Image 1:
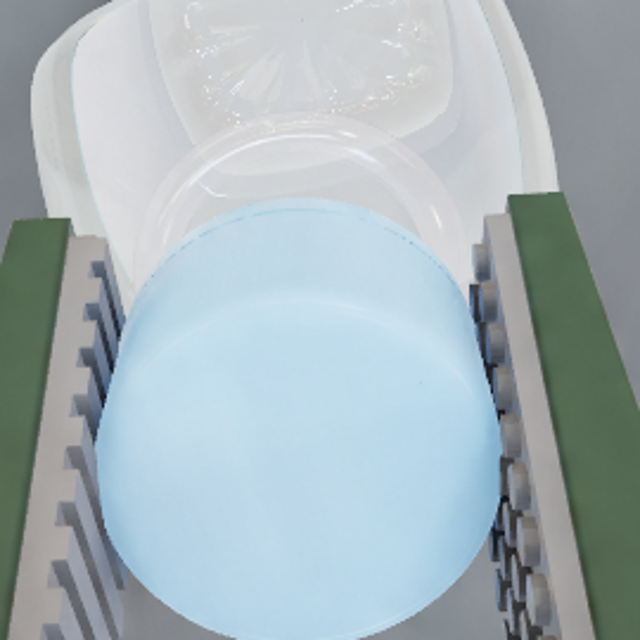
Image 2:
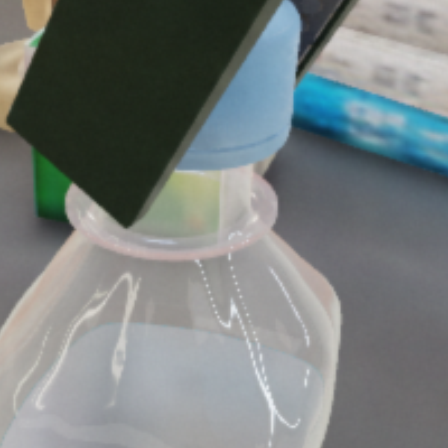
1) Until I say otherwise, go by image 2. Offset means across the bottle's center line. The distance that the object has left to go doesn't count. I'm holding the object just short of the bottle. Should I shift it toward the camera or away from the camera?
I should shift it away from the camera.
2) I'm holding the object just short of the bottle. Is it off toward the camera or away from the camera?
It's off toward the camera.
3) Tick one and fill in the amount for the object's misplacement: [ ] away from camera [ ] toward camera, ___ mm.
Toward camera, 1.4 mm
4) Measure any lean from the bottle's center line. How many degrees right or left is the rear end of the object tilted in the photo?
2° right.
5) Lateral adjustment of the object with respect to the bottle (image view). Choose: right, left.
Left
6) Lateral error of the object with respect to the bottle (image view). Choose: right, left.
Right
